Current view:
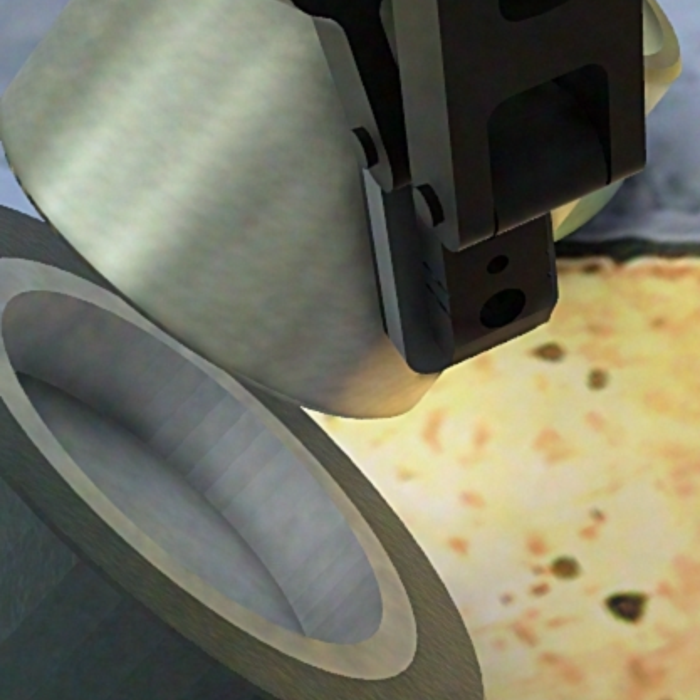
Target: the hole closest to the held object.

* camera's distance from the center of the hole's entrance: 48.2 cm
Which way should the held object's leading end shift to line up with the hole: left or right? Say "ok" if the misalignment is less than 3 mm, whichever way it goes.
right
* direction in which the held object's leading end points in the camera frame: [-0.61, 0.73, 0.32]
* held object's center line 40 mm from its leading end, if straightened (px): (406, 37)
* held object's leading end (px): (211, 251)
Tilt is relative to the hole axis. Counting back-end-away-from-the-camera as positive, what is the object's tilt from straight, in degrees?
-5 degrees
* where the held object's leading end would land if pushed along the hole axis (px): (75, 400)
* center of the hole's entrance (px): (197, 464)
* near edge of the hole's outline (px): (141, 531)
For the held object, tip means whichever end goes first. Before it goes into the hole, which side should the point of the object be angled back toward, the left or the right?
It should be angled back toward the left.
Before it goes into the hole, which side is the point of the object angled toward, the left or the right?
It's angled toward the right.
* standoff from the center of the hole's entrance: 29 mm
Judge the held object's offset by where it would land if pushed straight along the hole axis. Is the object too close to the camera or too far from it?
Too close
